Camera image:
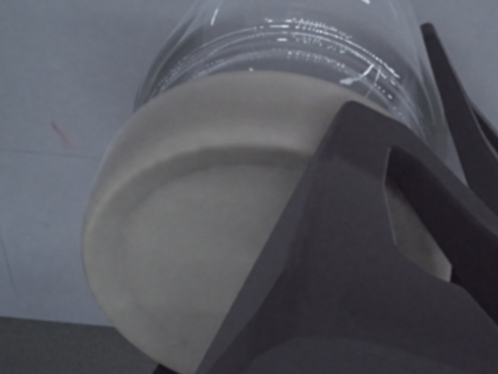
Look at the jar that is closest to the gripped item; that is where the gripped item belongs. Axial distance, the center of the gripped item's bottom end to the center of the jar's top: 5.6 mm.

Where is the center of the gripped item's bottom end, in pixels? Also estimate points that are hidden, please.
(271, 232)
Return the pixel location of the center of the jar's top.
(280, 197)
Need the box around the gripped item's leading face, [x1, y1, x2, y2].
[96, 69, 450, 344]
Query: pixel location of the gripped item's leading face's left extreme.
(97, 202)
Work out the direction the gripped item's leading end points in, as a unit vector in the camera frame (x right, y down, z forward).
[0.09, -0.65, 0.75]
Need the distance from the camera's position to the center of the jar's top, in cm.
14.7 cm
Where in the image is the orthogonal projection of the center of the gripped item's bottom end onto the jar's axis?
(278, 210)
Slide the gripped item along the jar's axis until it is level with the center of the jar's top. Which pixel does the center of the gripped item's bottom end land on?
(273, 219)
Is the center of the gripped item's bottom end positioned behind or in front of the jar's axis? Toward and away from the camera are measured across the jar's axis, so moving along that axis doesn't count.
Behind
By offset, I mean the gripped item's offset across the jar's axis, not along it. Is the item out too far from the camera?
Yes
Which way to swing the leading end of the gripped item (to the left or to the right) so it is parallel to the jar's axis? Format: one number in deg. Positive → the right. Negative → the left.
0
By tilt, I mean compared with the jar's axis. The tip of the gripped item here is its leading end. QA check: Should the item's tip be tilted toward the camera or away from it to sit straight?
The tip should be tilted 5° away from the camera.
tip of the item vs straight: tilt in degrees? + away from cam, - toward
-5°
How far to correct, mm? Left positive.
-0.8 mm
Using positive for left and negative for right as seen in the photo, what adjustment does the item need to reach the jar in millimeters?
-0.8 mm
